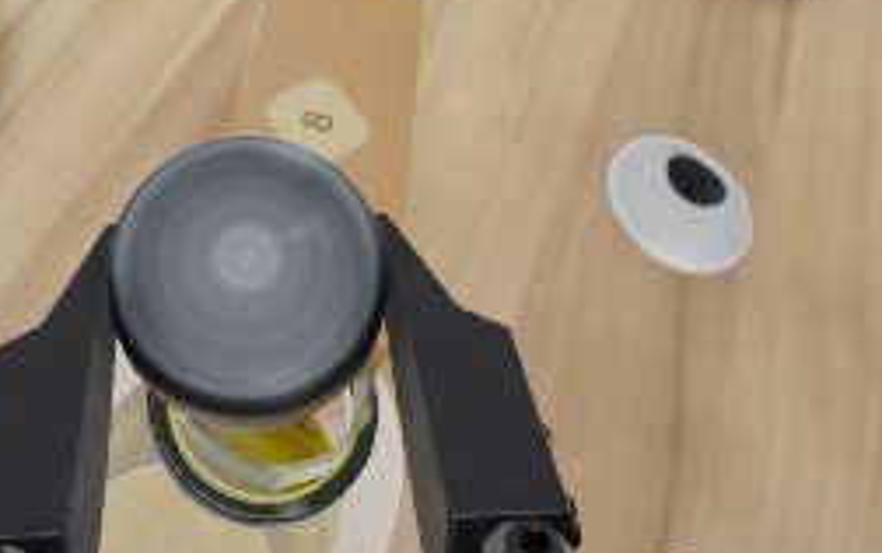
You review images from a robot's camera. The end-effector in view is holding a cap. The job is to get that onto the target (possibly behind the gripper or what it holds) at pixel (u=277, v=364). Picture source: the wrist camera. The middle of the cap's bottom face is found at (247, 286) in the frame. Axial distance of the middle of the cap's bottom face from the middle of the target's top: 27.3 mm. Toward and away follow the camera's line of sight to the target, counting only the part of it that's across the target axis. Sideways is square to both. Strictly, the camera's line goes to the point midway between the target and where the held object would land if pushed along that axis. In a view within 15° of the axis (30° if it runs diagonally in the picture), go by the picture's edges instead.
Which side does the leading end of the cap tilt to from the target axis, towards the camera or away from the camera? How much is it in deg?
10 deg away

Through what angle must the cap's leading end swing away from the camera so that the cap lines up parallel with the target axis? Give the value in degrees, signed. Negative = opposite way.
-10

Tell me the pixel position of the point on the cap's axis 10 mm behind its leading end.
(246, 265)

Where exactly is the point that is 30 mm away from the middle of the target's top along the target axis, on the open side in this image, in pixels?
(314, 295)

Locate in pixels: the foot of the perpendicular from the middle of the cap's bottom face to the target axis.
(310, 302)

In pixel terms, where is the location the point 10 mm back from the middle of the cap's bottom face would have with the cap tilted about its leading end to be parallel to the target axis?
(259, 258)

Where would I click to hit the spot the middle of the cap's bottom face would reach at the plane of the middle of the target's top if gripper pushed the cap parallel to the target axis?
(222, 350)
